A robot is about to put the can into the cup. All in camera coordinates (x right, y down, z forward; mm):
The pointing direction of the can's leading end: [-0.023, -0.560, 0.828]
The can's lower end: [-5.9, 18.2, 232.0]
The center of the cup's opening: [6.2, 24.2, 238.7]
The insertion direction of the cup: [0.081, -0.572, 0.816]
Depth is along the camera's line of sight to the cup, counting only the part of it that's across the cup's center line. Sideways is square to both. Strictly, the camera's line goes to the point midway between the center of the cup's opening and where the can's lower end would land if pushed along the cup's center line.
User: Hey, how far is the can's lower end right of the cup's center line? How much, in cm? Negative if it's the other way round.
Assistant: -1.26
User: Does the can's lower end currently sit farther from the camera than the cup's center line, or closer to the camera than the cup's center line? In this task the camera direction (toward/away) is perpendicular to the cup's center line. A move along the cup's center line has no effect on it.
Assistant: closer
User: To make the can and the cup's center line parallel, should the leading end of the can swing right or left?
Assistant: right
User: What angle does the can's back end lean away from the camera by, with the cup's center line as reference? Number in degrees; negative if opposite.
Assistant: -2
